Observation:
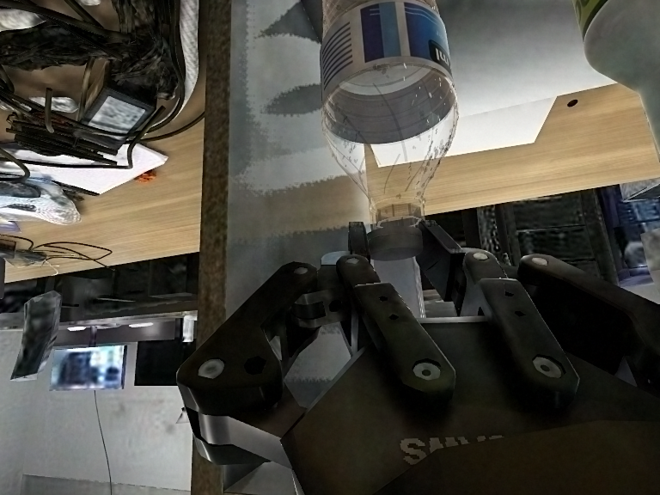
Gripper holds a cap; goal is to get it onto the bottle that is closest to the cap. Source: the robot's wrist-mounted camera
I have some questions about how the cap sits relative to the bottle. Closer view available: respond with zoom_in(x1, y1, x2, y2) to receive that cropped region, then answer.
zoom_in(350, 170, 460, 280)
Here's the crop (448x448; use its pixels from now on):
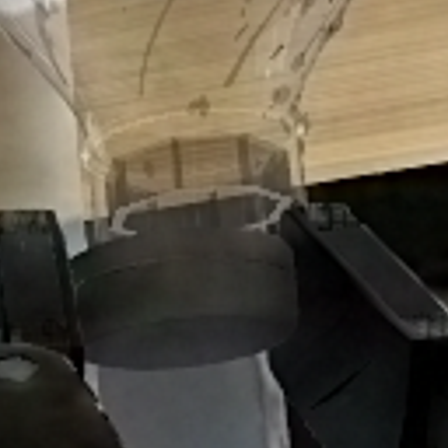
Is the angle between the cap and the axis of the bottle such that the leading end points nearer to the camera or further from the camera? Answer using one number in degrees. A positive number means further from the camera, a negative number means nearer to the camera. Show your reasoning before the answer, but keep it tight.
If it were straight, the cap would be seen about 75° from end-on
It's seen about 73° from end-on
Its rear end leans 75 - 73 = 2° nearer to the camera, so its leading end points further from the camera
Answer: +2
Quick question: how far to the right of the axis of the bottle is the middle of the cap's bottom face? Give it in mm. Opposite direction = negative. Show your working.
Leading end at [173, 264], bottle at [199, 215]
Gap along the axis ≈ 5.4 mm
Pushed straight on, it lands at [168, 218]
Its miss has a component of 30.6 px to the left
Scale that way ≈ 8.88 px/mm
Offset = 30.6 / 8.88 = 3.4 mm
Answer: -3.4
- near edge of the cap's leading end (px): [168, 227]
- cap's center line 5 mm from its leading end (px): [177, 306]
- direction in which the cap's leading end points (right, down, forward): [-0.05, -0.96, 0.27]
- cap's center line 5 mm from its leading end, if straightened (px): [177, 306]
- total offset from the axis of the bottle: 3.4 mm
